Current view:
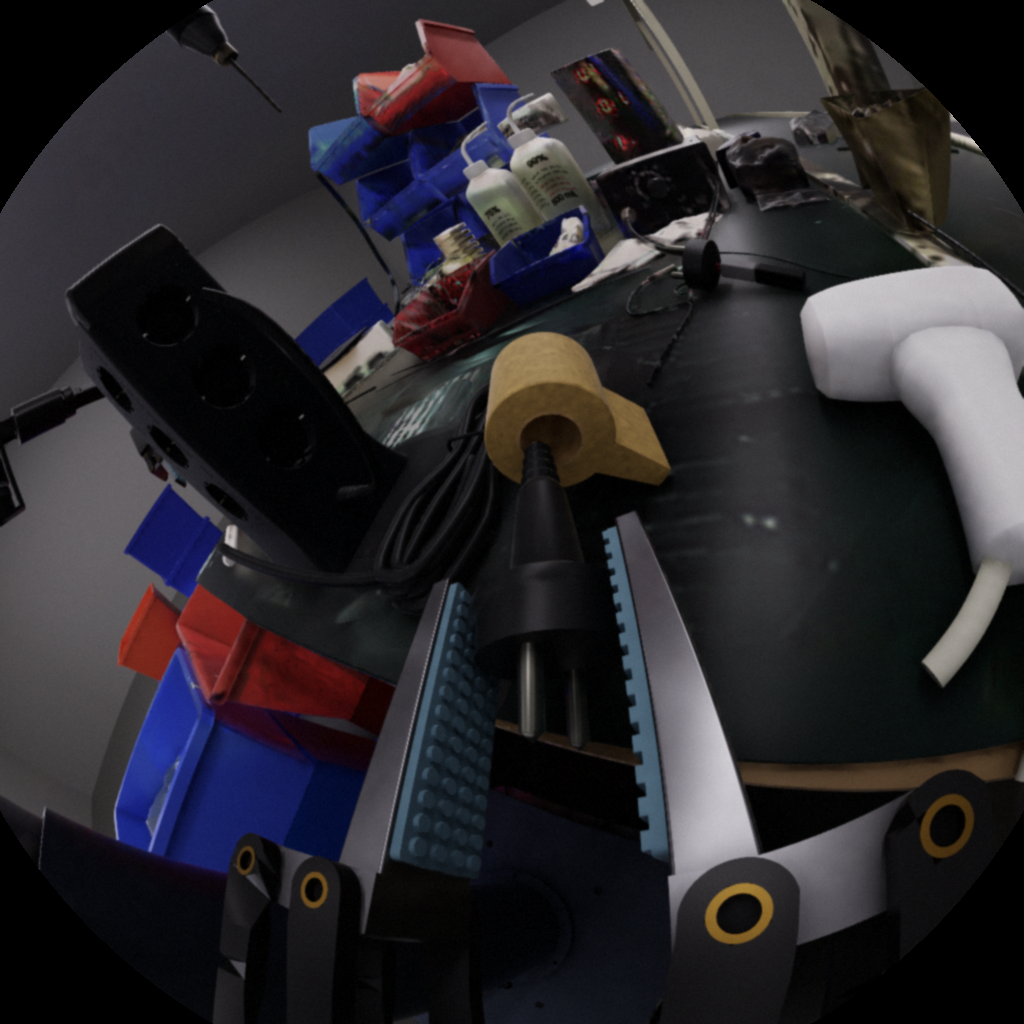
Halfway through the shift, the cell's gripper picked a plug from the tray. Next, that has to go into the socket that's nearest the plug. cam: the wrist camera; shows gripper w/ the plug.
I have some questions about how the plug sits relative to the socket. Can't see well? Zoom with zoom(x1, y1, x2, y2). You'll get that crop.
zoom(400, 360, 680, 640)
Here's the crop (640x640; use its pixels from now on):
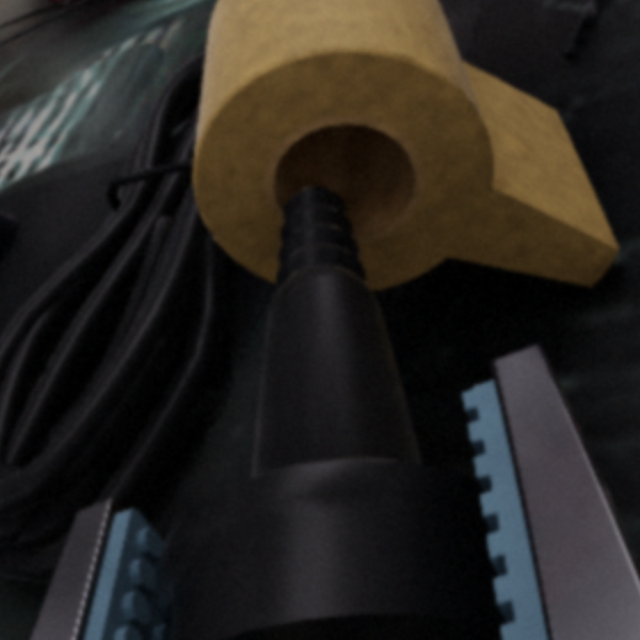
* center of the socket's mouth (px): (344, 184)
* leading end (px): (313, 198)
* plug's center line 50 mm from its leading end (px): (341, 540)
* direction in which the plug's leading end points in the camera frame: [-0.01, -0.76, 0.65]
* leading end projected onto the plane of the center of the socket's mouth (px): (313, 186)
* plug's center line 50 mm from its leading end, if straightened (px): (333, 521)
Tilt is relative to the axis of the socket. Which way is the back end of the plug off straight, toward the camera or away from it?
Away from the camera, by 4°.
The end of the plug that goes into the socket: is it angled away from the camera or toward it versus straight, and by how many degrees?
Toward the camera, 4°
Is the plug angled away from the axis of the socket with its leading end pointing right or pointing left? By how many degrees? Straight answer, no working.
left, 1°
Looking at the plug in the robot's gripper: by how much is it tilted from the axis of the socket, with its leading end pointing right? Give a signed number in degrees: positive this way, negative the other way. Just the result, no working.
-1
